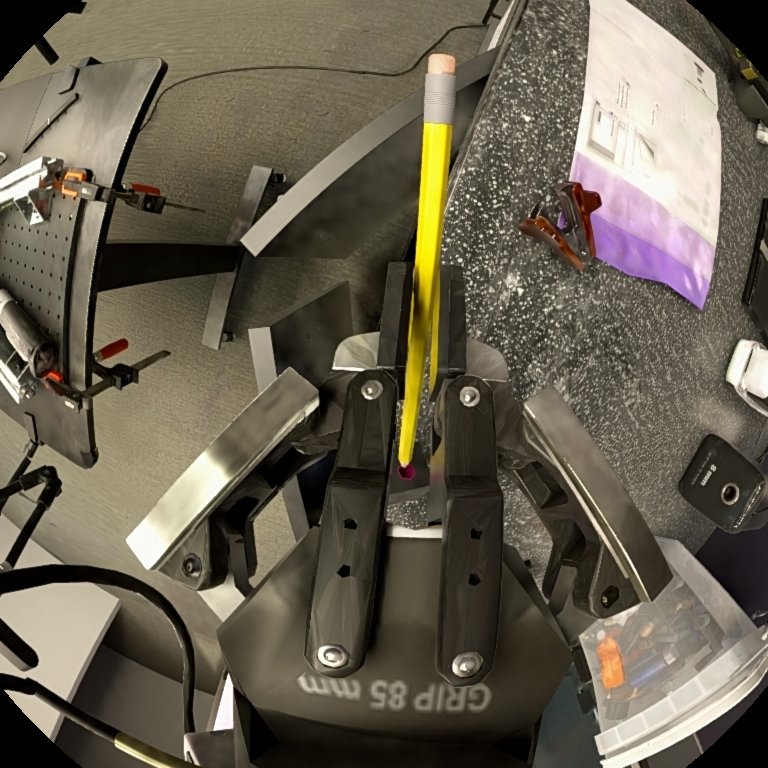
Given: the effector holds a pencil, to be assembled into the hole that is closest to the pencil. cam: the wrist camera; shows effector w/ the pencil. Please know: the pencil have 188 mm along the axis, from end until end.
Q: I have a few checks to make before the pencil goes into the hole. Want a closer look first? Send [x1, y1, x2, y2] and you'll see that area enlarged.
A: [370, 410, 470, 510]
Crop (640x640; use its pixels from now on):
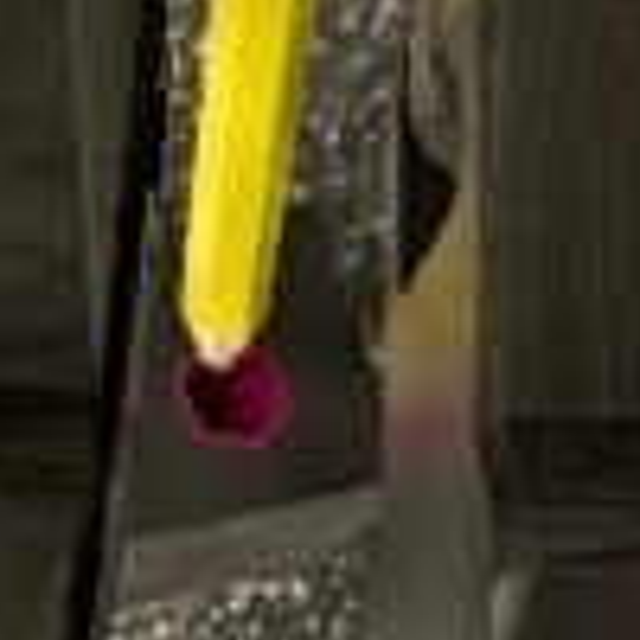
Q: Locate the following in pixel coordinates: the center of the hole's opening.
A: (233, 392)
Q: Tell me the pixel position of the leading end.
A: (215, 377)
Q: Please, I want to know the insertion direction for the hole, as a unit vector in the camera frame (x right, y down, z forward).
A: [-0.22, 0.58, 0.78]
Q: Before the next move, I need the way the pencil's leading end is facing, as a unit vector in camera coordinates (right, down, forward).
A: [-0.02, 0.68, 0.73]
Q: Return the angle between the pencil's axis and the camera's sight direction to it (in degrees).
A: 29
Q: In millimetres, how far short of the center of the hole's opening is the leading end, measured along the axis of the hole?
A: 2.7 mm
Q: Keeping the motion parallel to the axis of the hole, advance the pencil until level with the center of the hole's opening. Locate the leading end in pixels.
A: (207, 388)
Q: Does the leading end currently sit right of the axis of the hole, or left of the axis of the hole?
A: left
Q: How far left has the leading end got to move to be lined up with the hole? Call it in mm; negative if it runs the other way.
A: -2.4
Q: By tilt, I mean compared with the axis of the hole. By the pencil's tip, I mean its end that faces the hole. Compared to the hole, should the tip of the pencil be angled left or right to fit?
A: Left.
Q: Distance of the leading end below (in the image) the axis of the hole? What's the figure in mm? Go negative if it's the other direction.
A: -0.3
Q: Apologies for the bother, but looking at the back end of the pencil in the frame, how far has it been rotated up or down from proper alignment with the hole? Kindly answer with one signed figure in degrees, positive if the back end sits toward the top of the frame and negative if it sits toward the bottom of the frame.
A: +7°
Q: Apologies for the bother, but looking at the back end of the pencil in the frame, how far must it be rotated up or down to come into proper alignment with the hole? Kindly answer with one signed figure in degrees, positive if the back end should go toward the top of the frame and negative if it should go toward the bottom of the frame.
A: -7°
